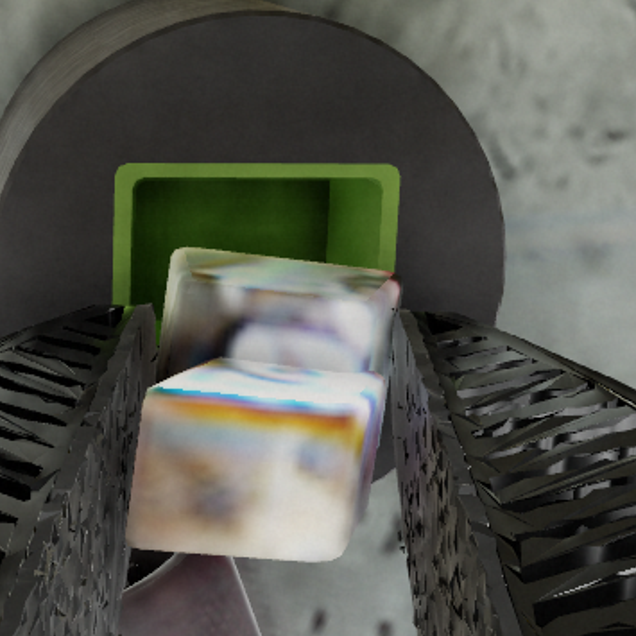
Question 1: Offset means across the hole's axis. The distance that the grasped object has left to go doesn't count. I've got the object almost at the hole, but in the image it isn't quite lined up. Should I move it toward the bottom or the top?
top

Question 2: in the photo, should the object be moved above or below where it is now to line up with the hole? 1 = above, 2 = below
1

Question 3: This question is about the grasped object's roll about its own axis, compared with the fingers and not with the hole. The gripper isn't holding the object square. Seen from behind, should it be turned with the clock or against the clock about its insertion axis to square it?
It should be turned against the clock.

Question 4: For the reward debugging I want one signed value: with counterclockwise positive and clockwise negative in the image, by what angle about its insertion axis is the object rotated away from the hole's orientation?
-6.5°

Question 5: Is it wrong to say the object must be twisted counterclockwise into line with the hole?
No

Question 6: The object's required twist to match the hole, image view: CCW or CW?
CCW

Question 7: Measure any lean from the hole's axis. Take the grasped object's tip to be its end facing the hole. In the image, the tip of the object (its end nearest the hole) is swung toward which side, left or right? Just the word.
right

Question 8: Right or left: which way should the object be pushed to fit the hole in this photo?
It should be pushed to the left.

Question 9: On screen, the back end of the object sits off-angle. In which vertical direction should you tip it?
Down
